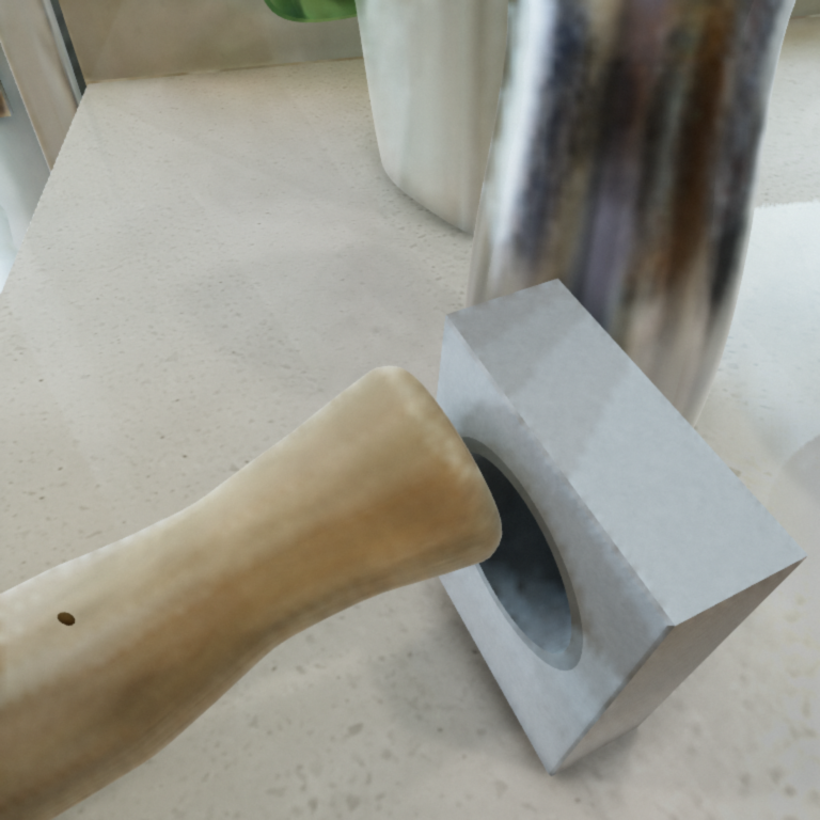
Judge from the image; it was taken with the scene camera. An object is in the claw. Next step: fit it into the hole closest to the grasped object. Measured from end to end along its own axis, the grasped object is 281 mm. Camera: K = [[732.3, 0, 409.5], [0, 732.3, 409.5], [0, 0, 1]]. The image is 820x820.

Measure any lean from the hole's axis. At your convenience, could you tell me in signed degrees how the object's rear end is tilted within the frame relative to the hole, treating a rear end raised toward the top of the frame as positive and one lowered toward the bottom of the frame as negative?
-8.5°
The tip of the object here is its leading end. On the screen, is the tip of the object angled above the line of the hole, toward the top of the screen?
Yes
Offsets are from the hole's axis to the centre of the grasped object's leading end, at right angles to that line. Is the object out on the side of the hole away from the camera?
No
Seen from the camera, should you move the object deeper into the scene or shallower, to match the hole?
Deeper
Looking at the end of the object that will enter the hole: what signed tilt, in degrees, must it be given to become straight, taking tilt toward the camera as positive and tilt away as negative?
-10.8°
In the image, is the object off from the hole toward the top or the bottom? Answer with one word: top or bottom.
top
